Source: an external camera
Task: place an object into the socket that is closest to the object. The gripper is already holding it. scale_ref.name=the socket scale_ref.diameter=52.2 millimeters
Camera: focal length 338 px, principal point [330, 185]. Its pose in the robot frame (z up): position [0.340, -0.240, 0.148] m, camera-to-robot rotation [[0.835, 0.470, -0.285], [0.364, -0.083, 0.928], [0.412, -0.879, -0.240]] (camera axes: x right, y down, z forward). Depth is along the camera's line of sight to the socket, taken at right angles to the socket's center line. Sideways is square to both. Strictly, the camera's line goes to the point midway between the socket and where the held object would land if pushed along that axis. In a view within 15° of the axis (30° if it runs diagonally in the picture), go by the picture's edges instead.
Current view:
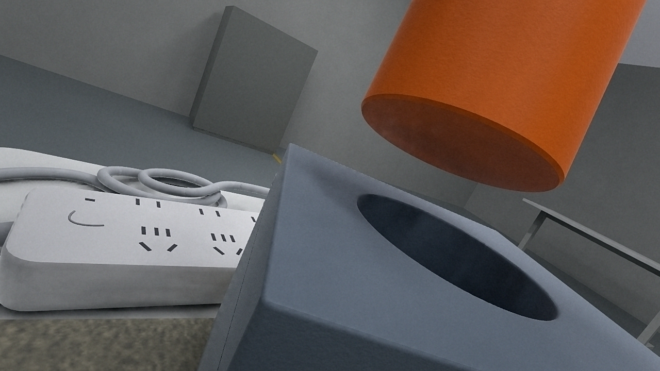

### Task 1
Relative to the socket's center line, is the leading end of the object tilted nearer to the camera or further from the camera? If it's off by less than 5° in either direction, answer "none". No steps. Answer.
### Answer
Nearer
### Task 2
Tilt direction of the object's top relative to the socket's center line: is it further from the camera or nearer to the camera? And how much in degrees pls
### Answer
16° further
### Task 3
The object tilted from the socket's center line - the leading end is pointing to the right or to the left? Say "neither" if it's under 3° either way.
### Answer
Right
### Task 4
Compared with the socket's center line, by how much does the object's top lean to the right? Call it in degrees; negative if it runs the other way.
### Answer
-4
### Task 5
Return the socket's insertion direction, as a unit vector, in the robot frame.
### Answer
[0.00, 0.00, -1.00]
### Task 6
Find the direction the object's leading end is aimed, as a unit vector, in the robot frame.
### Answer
[0.07, -0.27, -0.96]
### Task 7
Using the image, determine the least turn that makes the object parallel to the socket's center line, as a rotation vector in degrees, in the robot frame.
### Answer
[16, 4, 0]
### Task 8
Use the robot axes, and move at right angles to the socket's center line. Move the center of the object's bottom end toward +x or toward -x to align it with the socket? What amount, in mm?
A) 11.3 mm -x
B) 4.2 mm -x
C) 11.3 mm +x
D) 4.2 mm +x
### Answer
C
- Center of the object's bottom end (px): [449, 149]
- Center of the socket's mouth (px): [449, 244]
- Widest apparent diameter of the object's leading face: 217 px
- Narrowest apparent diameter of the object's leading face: 60 px
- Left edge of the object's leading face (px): [361, 115]
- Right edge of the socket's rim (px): [556, 304]
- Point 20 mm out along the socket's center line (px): [490, 175]
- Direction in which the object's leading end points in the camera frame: [-0.44, 0.90, -0.04]
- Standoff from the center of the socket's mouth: 21.3 mm
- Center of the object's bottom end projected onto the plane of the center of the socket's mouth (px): [408, 224]
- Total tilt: 16°
